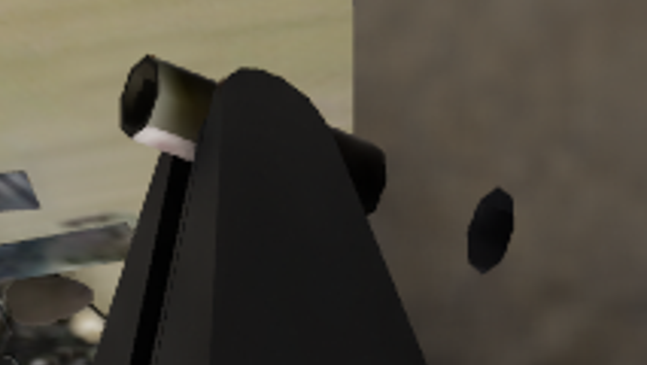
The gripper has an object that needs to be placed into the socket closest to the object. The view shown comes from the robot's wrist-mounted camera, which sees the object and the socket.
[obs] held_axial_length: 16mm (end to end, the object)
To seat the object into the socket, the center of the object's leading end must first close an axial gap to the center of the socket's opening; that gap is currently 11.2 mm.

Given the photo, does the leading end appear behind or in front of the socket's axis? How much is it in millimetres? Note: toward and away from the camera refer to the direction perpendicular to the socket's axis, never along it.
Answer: in front, 3 mm
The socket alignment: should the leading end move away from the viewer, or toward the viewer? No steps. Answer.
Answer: away
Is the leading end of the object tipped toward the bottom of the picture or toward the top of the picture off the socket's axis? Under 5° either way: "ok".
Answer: ok
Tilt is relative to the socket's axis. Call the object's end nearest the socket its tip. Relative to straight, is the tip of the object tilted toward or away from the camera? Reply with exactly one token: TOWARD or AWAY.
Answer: AWAY
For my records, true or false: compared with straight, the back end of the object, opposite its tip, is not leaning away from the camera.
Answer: True
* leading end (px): (365, 181)
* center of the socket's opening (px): (490, 230)
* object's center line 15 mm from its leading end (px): (160, 104)
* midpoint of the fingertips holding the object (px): (245, 64)
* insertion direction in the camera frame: [0.83, 0.34, 0.44]
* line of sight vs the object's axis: 57°
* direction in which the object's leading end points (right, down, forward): [0.80, 0.32, 0.51]
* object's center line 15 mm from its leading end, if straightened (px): (152, 99)
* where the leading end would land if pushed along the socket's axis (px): (510, 238)
